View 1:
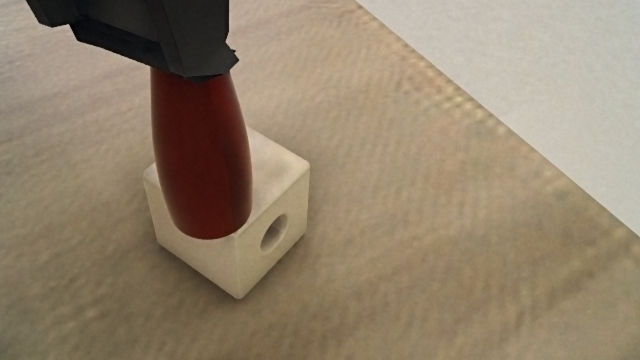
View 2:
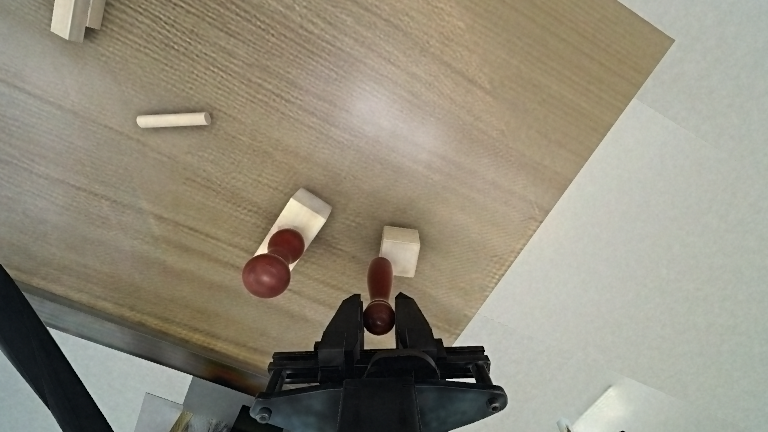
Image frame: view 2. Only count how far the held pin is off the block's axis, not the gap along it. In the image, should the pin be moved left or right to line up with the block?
Right
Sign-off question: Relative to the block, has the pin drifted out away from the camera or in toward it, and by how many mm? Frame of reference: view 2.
Out away from the camera, 5 mm
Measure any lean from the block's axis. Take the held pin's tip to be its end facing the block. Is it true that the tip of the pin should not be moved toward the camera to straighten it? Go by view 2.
No
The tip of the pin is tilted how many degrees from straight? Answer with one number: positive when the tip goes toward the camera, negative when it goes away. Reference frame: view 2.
-3°
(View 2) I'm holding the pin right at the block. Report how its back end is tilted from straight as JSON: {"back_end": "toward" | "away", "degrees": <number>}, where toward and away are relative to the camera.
{"back_end": "toward", "degrees": 3}
